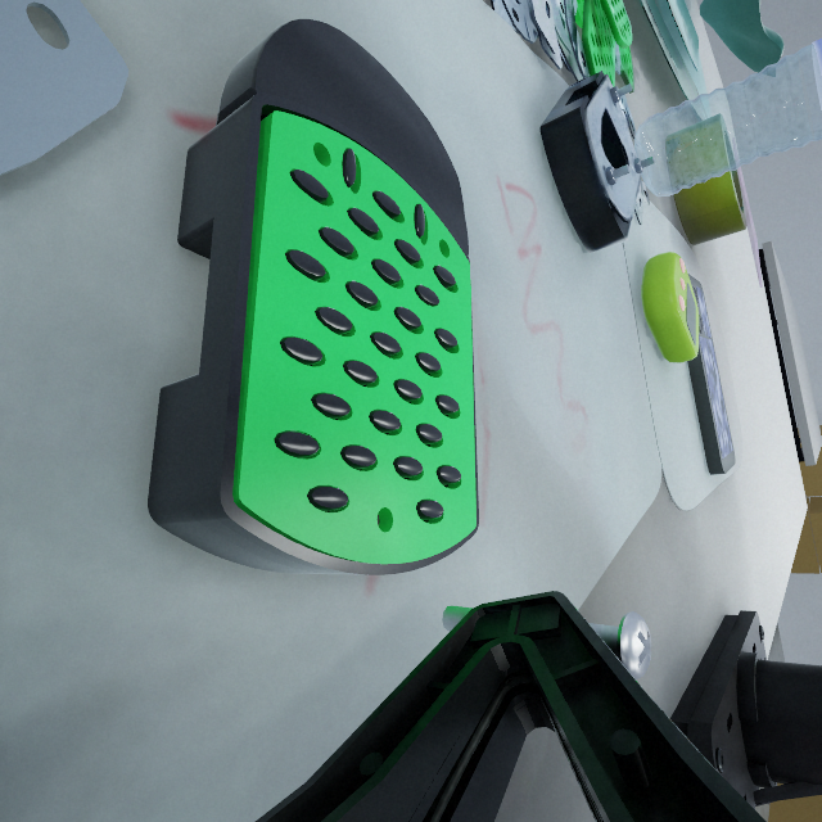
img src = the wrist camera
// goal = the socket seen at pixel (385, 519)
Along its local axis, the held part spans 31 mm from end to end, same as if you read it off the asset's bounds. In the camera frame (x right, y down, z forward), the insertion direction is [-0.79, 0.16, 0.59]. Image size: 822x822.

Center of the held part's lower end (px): x=449, y=618
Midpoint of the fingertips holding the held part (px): x=532, y=629
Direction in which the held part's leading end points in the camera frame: [-0.73, 0.13, 0.67]
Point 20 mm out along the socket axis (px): x=484, y=513
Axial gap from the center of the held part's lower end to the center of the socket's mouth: 11.3 mm
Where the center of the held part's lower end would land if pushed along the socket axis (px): x=395, y=614
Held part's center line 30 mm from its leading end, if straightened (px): x=644, y=631

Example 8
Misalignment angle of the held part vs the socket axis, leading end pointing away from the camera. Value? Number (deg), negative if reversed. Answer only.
5

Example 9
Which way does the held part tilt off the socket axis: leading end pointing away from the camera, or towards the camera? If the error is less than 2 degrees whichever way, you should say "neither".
Away

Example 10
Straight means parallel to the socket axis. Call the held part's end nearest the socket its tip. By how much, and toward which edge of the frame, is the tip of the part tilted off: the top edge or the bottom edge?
3° toward the top edge

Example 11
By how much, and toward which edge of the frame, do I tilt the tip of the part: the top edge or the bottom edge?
3° toward the bottom edge
